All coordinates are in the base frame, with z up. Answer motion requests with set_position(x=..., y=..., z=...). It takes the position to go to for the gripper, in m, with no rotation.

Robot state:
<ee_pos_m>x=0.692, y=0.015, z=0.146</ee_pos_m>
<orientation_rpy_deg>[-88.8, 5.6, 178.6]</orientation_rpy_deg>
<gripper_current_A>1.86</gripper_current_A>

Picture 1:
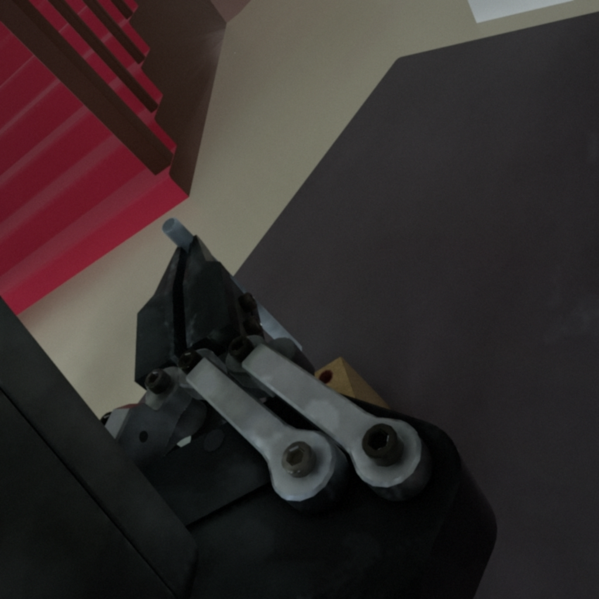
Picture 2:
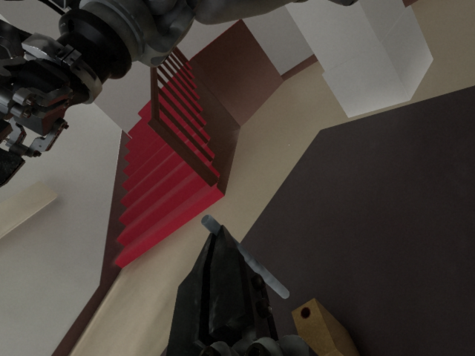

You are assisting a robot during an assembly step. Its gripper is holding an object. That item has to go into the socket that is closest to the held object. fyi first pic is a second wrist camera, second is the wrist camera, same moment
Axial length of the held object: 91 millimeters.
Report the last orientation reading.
[-88.8, 5.6, 178.6]
